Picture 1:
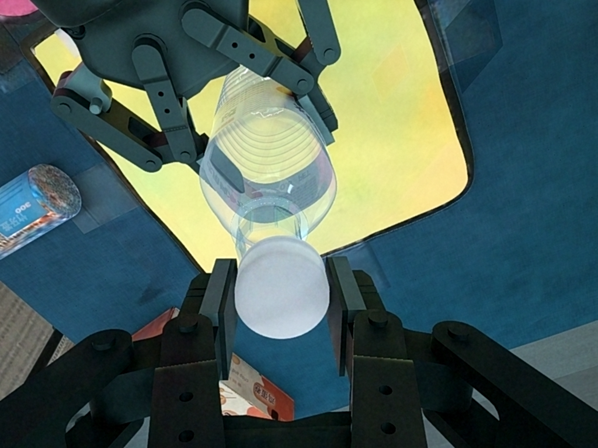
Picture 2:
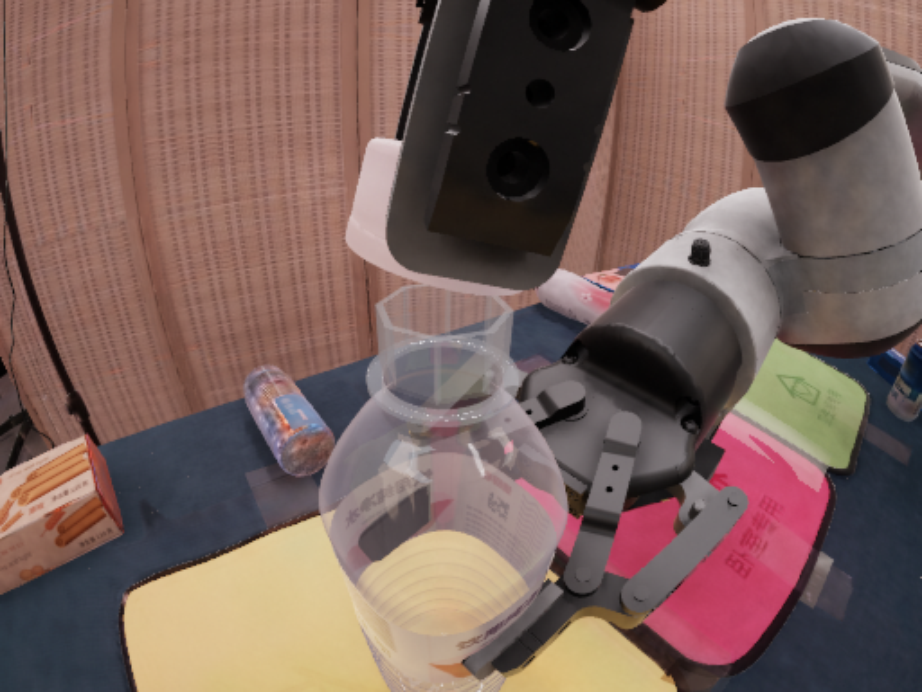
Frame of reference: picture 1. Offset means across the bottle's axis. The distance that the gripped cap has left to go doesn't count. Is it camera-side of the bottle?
No.
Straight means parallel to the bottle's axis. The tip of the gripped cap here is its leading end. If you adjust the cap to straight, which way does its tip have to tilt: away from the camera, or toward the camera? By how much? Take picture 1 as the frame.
Toward the camera, 14 degrees
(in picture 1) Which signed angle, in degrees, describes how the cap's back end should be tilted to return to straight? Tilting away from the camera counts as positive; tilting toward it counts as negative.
+14°
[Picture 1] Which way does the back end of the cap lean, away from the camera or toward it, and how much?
Toward the camera, 14 degrees.
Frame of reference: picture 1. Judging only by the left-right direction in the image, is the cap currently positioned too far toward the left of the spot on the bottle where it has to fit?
No
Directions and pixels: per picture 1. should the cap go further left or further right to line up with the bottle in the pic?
further left
